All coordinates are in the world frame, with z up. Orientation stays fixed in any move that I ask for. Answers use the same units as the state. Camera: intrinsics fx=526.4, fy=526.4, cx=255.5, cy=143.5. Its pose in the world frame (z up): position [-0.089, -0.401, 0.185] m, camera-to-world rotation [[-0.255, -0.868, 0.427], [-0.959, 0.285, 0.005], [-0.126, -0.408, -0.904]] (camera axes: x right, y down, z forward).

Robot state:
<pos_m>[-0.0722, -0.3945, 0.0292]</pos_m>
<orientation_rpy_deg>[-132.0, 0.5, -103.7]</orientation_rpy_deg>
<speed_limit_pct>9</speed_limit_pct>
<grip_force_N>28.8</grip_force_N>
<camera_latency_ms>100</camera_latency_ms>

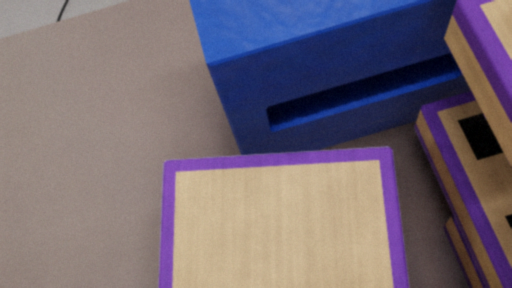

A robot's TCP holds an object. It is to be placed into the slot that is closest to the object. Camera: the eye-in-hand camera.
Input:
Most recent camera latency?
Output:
100 ms
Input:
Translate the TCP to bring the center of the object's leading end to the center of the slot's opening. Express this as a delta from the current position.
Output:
[0.0180, -0.0342, -0.0092]
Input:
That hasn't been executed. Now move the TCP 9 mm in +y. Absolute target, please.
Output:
[-0.0722, -0.3855, 0.0292]
